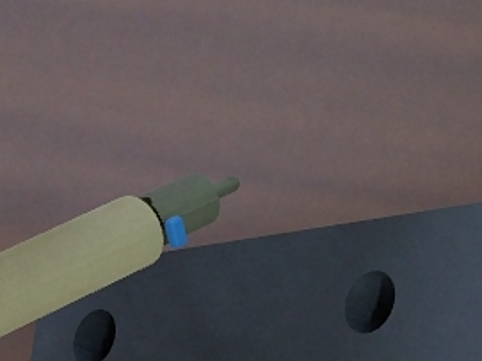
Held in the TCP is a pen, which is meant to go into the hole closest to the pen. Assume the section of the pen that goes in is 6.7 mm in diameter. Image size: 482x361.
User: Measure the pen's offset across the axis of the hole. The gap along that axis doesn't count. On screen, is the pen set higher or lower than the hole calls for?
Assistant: higher

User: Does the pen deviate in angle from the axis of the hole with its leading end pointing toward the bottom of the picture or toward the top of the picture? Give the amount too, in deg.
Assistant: up, 33°

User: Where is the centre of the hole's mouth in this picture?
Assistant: [369, 302]

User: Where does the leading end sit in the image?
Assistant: [237, 181]

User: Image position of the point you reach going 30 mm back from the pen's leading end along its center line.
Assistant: [74, 257]

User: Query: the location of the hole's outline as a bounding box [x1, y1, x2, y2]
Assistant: [344, 270, 395, 333]

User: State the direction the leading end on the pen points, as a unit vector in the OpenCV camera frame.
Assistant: [0.70, -0.36, 0.62]

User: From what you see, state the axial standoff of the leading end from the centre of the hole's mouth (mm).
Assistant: 28.1 mm

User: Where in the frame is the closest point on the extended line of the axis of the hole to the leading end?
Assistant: [225, 240]

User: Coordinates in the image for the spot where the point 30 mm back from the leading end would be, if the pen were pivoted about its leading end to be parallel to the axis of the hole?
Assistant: [68, 105]

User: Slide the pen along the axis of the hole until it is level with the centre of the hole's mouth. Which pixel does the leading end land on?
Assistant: [381, 245]
